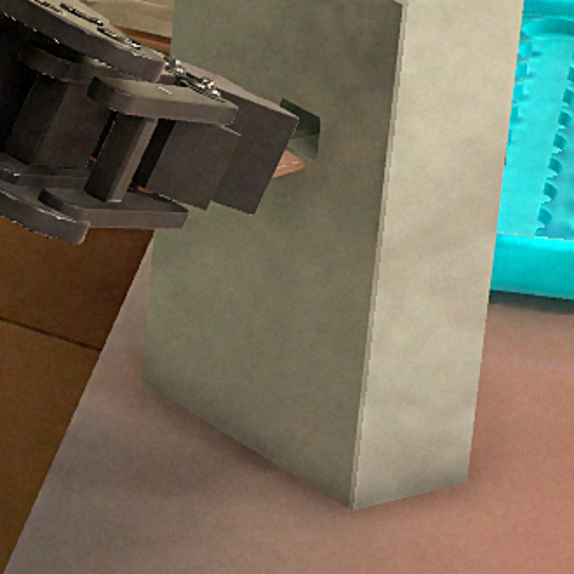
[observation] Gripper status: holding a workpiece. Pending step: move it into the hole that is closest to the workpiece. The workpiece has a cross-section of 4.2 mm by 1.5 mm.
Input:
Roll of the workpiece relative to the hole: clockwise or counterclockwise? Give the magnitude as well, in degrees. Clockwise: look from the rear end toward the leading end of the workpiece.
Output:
2° clockwise
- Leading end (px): (295, 159)
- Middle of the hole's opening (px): (298, 129)
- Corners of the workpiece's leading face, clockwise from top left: (286, 149), (304, 159), (304, 169), (285, 158)
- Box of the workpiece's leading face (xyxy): [285, 149, 304, 169]
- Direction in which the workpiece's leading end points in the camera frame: [0.79, -0.23, 0.57]
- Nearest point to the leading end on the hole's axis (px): (291, 130)
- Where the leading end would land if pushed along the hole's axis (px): (302, 157)
